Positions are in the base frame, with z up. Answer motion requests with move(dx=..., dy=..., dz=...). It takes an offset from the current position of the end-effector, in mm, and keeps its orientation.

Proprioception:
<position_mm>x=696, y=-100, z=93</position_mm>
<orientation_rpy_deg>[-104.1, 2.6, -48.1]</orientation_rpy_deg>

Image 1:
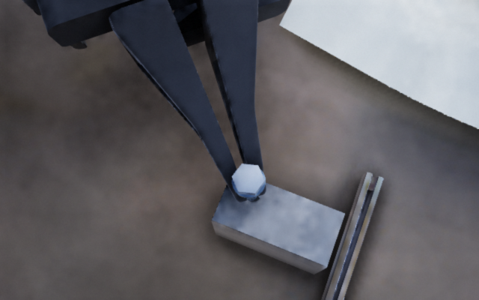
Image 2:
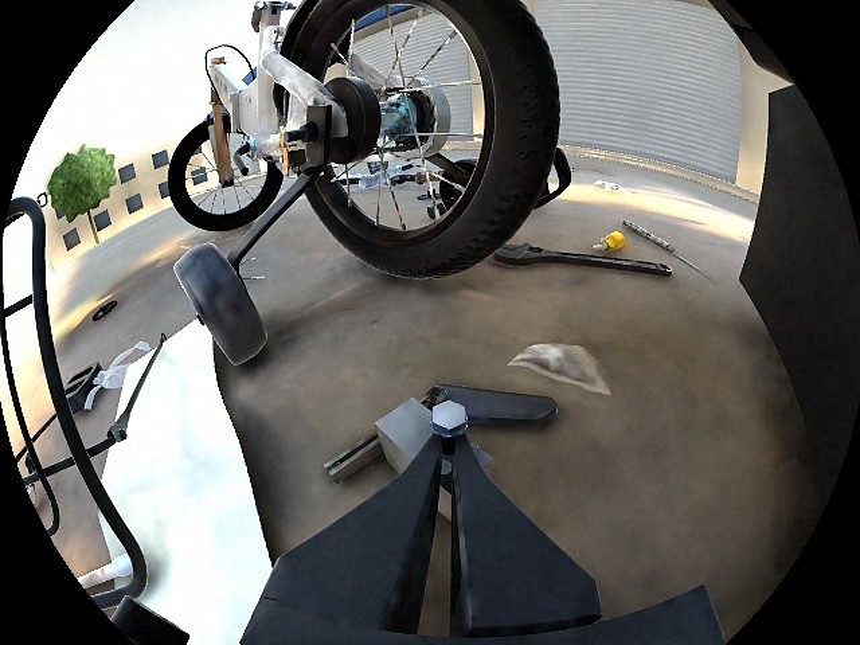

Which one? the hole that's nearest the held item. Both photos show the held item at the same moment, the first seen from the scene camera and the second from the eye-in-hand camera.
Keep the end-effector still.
move(dx=0, dy=0, dz=0)
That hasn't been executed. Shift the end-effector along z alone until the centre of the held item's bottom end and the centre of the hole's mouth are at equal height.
move(dx=0, dy=0, dz=-11)
